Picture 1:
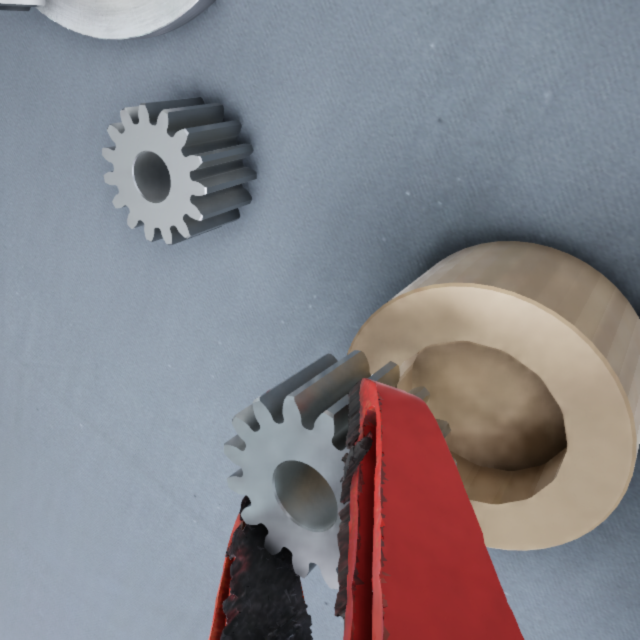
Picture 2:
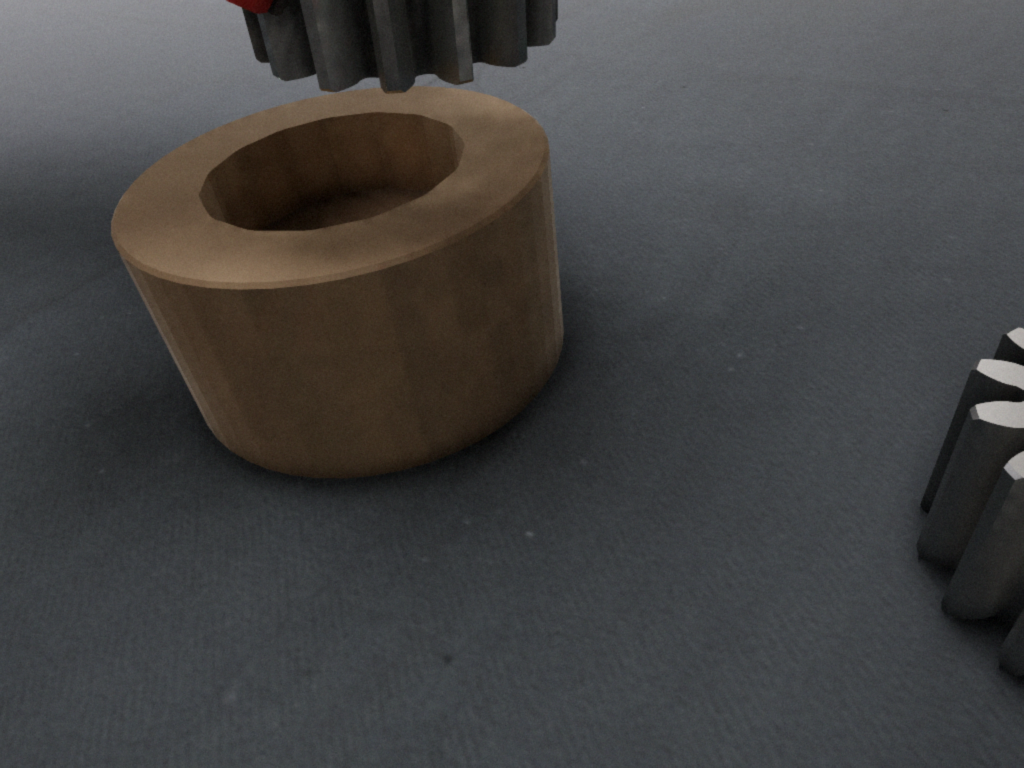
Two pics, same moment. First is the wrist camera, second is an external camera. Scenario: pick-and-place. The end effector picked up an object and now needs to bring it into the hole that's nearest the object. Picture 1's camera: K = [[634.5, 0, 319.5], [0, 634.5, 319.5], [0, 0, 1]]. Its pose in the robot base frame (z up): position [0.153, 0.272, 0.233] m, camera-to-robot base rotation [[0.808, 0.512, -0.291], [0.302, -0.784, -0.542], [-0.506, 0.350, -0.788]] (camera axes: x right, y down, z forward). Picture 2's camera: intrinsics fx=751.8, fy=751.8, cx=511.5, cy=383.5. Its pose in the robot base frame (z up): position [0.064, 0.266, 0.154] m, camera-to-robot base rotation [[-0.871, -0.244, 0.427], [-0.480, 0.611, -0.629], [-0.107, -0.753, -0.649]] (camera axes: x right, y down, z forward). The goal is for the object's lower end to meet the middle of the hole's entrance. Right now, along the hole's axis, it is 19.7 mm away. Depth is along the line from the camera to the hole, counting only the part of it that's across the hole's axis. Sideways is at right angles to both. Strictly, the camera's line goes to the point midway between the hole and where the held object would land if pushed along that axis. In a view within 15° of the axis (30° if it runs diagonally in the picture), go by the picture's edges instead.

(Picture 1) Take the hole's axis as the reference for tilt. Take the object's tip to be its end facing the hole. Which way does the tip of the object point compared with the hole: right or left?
Right

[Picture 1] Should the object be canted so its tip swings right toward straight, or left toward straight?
Left

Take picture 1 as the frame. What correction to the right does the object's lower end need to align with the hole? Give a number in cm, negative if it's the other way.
1.65

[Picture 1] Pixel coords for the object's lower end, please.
(368, 437)

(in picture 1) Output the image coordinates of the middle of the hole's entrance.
(471, 425)

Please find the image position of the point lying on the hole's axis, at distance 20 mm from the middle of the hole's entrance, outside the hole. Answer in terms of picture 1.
(441, 470)

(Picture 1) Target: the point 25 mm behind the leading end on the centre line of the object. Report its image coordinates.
(305, 495)

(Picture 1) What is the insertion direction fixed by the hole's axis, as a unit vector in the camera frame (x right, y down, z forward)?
[0.51, -0.35, 0.79]

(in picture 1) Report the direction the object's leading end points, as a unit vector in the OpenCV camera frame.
[0.56, -0.31, 0.77]

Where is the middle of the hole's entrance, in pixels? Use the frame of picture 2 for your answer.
(333, 164)

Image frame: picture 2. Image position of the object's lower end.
(408, 35)

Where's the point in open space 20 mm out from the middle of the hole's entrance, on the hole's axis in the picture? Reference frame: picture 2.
(297, 36)

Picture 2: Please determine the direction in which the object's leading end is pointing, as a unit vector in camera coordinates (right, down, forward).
[0.05, 0.73, 0.68]

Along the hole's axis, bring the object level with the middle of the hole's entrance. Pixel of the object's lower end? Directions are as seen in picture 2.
(433, 166)

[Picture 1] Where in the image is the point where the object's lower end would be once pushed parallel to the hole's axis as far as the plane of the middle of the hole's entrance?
(403, 398)
